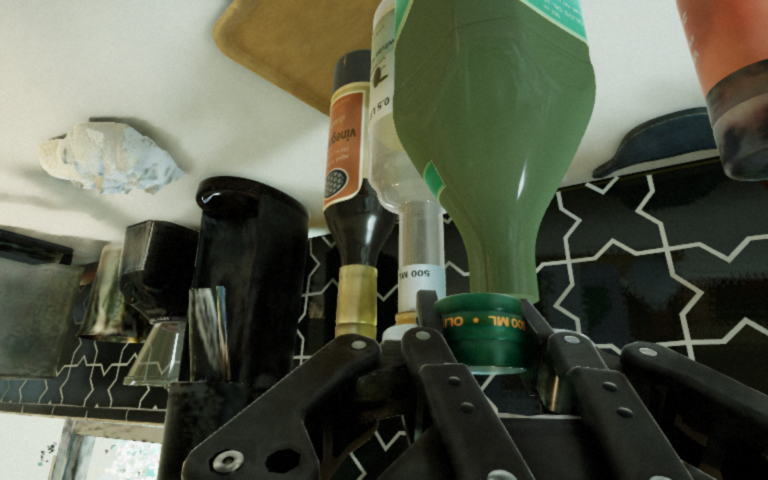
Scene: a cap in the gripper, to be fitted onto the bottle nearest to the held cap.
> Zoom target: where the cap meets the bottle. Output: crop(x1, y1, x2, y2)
crop(350, 180, 580, 410)
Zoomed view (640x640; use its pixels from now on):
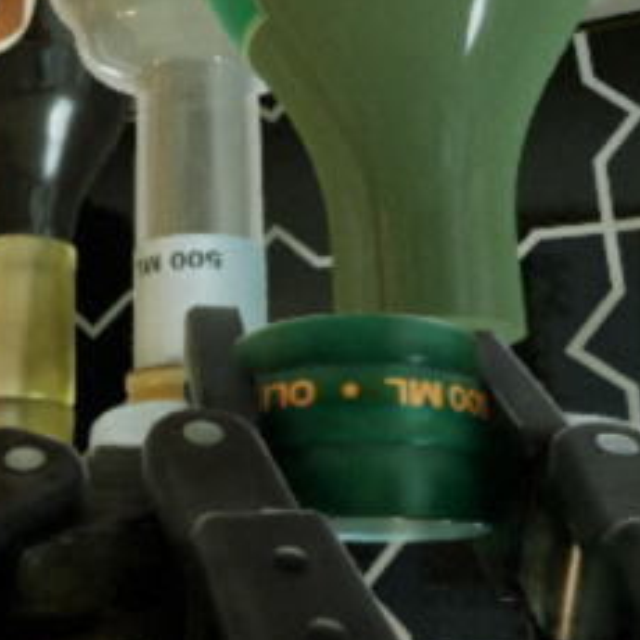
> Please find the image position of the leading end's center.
(354, 342)
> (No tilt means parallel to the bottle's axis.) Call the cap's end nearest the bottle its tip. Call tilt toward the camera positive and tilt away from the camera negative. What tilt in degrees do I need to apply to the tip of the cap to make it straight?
+2°
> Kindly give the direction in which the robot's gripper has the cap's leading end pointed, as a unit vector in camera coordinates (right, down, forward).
[0.03, -0.93, 0.37]
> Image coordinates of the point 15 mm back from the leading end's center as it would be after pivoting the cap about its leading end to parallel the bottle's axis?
(361, 462)
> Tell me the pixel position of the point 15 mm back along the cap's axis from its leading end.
(360, 461)
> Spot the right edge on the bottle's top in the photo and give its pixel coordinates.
(527, 334)
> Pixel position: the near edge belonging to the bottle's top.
(431, 316)
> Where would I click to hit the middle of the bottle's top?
(429, 337)
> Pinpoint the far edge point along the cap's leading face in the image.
(359, 368)
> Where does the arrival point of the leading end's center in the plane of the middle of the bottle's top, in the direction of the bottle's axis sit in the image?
(352, 318)
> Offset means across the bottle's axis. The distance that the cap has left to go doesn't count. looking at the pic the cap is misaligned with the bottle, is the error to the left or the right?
to the left
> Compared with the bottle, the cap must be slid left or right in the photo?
Right
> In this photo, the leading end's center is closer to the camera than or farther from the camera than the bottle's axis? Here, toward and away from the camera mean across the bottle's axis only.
closer
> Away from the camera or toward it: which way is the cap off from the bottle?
toward
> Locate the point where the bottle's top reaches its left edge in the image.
(335, 340)
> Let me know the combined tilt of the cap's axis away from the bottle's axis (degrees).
2
